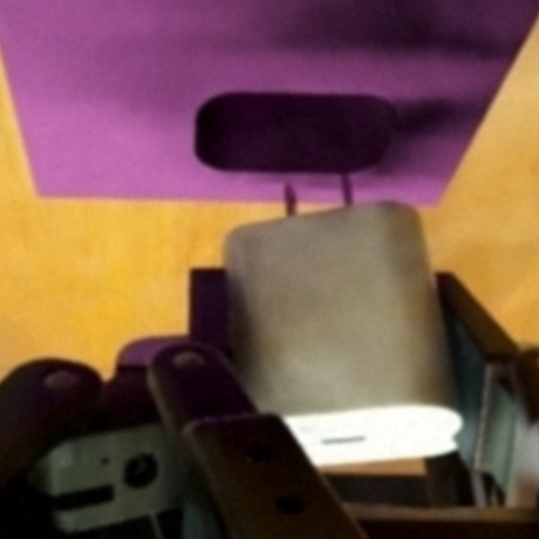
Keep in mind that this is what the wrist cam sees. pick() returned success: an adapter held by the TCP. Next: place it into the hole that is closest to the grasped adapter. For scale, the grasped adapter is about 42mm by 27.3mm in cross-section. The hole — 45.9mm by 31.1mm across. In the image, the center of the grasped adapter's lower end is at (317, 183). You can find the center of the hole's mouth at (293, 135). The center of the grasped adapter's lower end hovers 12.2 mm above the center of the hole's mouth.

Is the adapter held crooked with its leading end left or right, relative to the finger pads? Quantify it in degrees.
right, 1 deg
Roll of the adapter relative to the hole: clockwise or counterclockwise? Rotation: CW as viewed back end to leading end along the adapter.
counterclockwise
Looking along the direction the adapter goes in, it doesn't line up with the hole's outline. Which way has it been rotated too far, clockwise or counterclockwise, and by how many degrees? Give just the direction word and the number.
counterclockwise 20
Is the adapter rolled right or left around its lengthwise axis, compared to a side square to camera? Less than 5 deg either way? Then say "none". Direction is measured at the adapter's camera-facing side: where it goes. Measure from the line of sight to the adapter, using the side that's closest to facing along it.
left
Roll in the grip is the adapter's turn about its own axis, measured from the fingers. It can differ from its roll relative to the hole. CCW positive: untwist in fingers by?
-20°
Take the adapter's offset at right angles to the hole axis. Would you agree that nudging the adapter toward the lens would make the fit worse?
No
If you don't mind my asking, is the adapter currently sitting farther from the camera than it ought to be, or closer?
farther
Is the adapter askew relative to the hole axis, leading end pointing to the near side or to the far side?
far side
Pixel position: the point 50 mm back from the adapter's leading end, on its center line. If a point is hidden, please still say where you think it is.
(339, 400)
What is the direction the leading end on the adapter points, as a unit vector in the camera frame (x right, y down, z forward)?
[0.02, -0.81, 0.59]
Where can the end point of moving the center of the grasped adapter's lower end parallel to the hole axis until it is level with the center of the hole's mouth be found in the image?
(313, 139)
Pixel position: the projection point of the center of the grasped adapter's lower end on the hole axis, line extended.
(296, 179)
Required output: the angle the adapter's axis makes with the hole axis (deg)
2 deg
